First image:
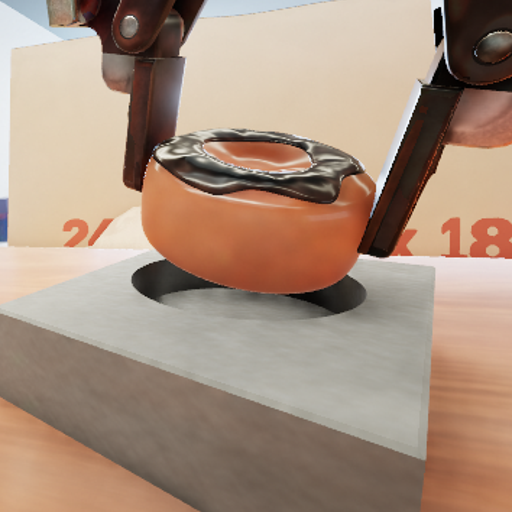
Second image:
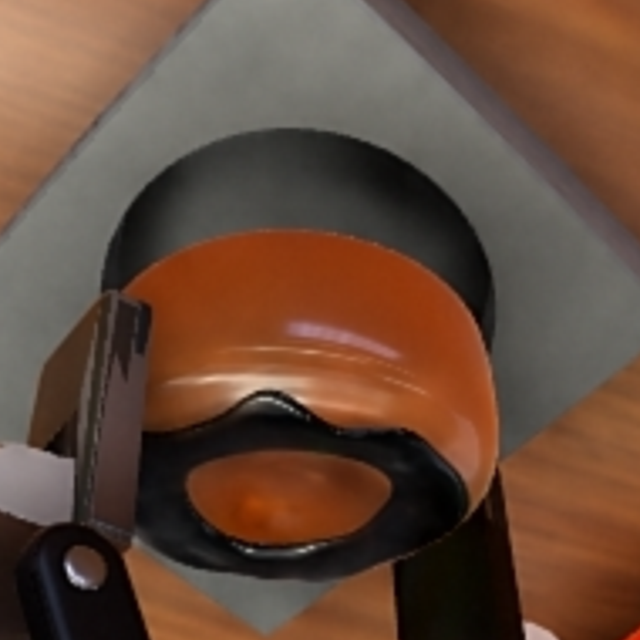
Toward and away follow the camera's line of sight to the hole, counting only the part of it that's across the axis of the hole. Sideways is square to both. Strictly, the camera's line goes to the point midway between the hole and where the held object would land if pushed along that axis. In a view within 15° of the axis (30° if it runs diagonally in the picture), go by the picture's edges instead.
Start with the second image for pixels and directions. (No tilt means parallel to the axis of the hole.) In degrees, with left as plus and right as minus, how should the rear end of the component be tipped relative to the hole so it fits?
+6°
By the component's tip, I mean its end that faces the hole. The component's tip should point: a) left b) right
b
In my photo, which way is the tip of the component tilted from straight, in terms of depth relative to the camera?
Toward the camera
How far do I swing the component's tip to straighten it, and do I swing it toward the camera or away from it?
19°, away from the camera
